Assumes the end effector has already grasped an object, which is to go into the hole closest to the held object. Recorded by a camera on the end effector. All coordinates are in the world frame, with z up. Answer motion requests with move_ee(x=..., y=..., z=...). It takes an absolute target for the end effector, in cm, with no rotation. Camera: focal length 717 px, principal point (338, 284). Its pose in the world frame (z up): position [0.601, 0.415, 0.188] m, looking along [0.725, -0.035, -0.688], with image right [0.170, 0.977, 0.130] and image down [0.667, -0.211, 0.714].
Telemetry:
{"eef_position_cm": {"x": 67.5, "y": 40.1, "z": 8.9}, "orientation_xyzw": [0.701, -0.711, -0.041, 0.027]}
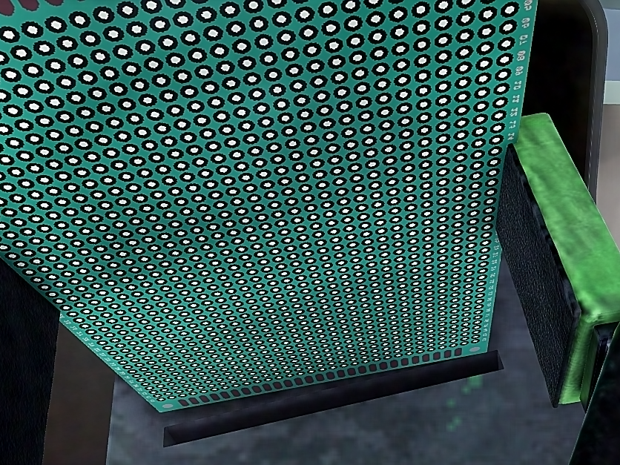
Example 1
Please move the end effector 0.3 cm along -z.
move_ee(x=67.5, y=40.1, z=8.6)

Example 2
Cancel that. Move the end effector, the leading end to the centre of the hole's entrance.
move_ee(x=68.0, y=40.2, z=9.2)
